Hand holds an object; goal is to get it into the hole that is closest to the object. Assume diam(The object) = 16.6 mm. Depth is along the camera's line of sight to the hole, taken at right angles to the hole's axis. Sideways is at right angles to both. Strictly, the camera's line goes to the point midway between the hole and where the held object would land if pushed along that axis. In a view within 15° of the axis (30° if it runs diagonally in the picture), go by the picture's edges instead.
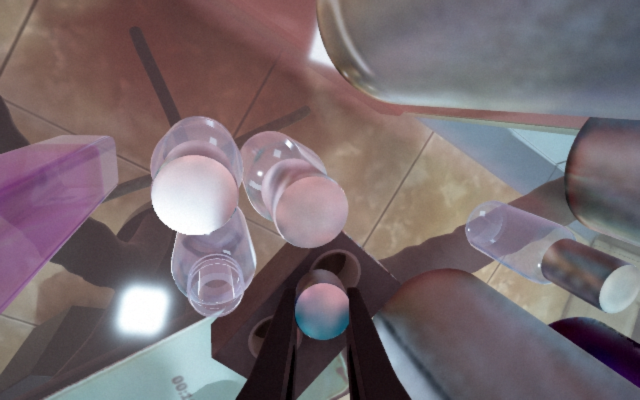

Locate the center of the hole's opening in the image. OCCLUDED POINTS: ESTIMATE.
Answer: [334, 275]
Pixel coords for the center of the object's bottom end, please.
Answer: [319, 293]
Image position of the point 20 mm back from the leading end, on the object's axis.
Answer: [322, 309]
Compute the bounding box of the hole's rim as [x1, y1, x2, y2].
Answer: [311, 252, 357, 297]
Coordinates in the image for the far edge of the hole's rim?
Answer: [345, 292]
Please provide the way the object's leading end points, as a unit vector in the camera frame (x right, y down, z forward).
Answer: [-0.05, 0.00, 1.00]
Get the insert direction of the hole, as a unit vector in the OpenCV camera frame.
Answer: [-0.27, -0.26, 0.93]
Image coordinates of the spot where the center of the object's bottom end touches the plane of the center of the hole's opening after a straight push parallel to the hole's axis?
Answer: [316, 287]
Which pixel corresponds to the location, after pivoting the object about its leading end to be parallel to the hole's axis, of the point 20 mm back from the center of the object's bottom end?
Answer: [338, 326]
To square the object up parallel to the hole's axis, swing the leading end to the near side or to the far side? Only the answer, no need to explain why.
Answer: near side
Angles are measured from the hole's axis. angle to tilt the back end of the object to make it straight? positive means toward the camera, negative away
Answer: -20°
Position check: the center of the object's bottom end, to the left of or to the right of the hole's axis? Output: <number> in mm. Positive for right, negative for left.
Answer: -7.8
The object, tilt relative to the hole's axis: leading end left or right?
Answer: right
